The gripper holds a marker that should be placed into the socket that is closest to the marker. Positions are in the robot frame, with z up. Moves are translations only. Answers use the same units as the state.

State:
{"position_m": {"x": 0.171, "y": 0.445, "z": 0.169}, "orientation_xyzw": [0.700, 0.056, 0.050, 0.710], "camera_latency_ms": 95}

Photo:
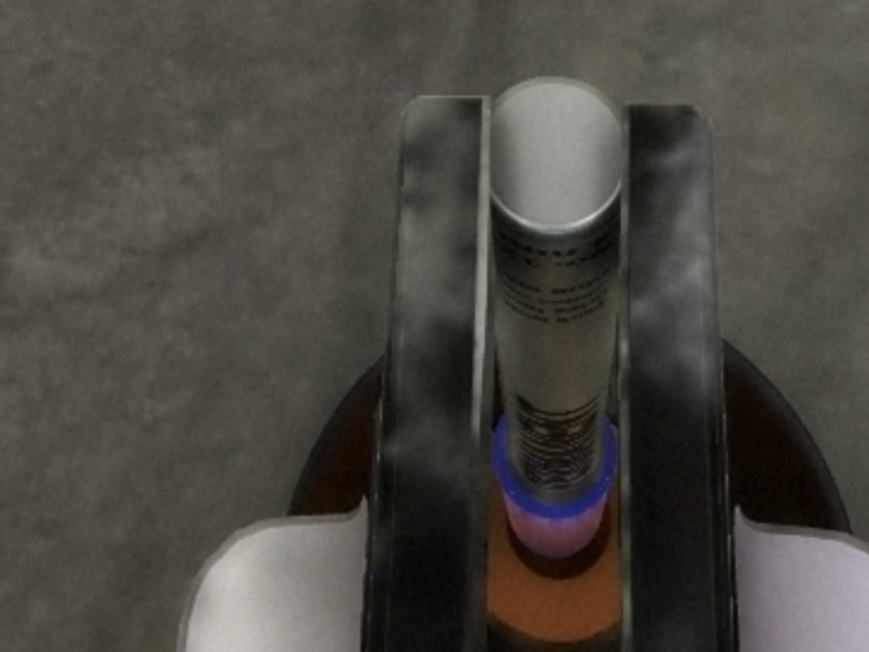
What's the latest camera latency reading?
95 ms
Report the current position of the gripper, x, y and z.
{"x": 0.171, "y": 0.445, "z": 0.169}
